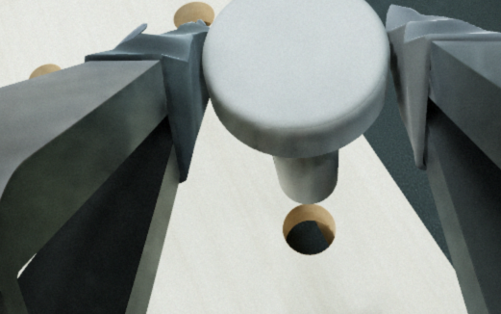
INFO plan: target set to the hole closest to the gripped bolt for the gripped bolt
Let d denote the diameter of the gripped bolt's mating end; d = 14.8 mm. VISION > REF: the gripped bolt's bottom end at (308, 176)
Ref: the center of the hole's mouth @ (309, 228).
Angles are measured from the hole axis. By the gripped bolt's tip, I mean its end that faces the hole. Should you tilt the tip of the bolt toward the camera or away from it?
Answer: toward
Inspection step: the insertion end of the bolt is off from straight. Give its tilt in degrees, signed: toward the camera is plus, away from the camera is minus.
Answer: -3°
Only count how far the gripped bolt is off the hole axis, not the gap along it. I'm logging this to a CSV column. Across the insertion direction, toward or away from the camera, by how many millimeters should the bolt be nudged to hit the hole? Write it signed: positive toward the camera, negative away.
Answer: -4.9
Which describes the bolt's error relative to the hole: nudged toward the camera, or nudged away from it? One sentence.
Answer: It's nudged toward the camera.
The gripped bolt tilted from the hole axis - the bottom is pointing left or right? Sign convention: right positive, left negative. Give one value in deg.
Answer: 1
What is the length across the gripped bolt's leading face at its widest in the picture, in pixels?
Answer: 60
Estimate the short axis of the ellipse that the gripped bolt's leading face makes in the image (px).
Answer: 56
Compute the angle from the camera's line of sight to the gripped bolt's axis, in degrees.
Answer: 24
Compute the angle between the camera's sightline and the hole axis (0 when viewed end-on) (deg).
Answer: 23
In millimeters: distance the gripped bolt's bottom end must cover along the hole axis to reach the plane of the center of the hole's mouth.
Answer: 42.1 mm
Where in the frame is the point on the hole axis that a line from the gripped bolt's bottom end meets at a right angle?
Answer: (303, 158)
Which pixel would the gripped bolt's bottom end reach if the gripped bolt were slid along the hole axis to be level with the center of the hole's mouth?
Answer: (313, 244)
